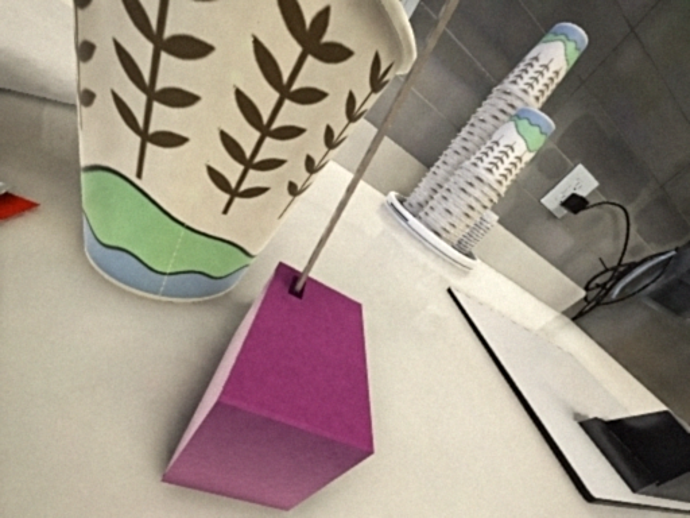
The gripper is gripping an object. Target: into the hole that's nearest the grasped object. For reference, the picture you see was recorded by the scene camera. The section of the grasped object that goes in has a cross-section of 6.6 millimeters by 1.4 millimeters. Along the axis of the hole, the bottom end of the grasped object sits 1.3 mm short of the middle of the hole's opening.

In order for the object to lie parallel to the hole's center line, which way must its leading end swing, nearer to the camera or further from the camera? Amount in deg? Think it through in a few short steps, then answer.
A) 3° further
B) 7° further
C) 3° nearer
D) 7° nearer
If it were straight, the object would be seen about 54° from end-on
It's seen about 51° from end-on
Its tail end leans 54 - 51 = 3° nearer to the camera, so its leading end points further from the camera
Answer: C

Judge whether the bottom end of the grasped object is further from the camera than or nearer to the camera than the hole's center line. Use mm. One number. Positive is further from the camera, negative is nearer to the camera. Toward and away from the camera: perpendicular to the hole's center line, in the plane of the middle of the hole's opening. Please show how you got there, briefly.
Leading end at (296, 288), hole at (297, 286)
Gap along the axis ≈ 1.3 mm
Pushed straight in, it lands at (294, 291)
Its miss has a component of 5.7 px nearer to the camera
Scale that way ≈ 1.93 px/mm
Offset = 5.7 / 1.93 = 3.0 mm
Answer: -3.0

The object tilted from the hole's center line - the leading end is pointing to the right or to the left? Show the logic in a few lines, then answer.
Leading end at (296, 288)
50 mm back along its center line: (384, 127)
If it were straight, that would be at (401, 139)
The difference has a component of 20.9 px to the left
At about 4.58 px/mm, that's 20.9 / 4.58 = 4.6 mm
Its tail end leans asin(4.6 / 50) = 5° that way, so its leading end points to the right
Answer: Right

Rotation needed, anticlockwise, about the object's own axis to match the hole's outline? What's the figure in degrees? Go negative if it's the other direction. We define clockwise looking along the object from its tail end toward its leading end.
2
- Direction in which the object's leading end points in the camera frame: [-0.47, 0.75, 0.47]
